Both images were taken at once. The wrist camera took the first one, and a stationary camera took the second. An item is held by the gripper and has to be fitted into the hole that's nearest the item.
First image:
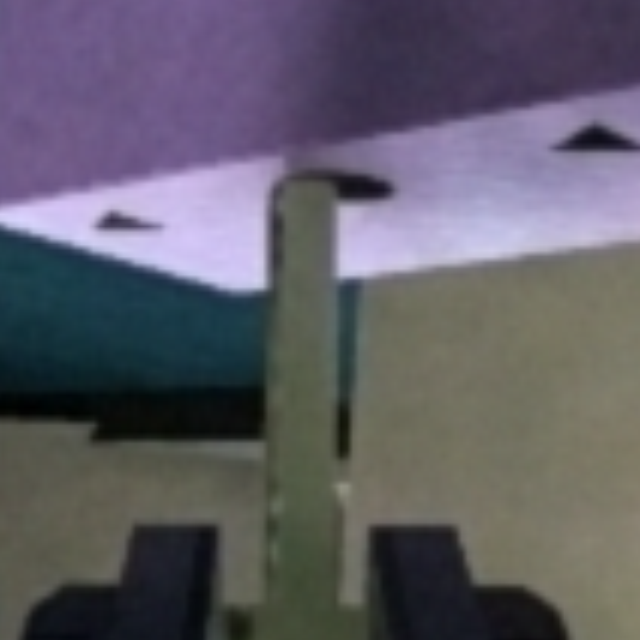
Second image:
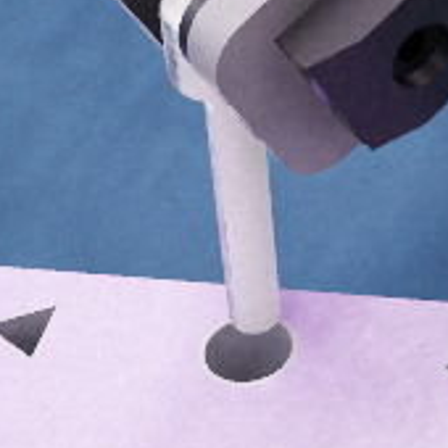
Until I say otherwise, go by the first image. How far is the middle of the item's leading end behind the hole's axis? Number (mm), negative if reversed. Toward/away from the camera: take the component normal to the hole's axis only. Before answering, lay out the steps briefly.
The first image: leading end at [302, 186], hole at [337, 187]
The second image: leading end at [255, 316], hole at [248, 349]
Let g be the gap along the axis, d the offset away from the first image's camera, and s the offset to the right in the first image
s ≈ -2.8 mm
In the first image it looks 0.1 mm out along the axis: 0.97 g + 0.26 d = 0.1
In the second image it looks 1.4 mm across the axis (right is positive): -0.91 d + 0.41 s = 1.4
Solving: g = 0.9 mm, d = -2.8 mm
So: -2.8
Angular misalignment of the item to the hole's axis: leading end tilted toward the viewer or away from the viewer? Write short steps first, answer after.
If it were straight, the item would be seen about 75° from end-on
It's seen about 73° from end-on
Its back end leans 75 - 73 = 2° toward the viewer, so its leading end points away from the viewer
So: Away
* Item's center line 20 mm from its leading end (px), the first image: [300, 429]
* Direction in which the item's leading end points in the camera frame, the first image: [0.01, -0.98, 0.19]
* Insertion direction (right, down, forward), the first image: [0.07, -0.99, 0.16]
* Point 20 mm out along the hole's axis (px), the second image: [221, 207]
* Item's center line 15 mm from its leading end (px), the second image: [244, 214]
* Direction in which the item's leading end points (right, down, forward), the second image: [0.04, 0.79, 0.61]
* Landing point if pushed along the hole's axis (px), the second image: [256, 322]
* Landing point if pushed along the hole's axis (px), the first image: [303, 176]
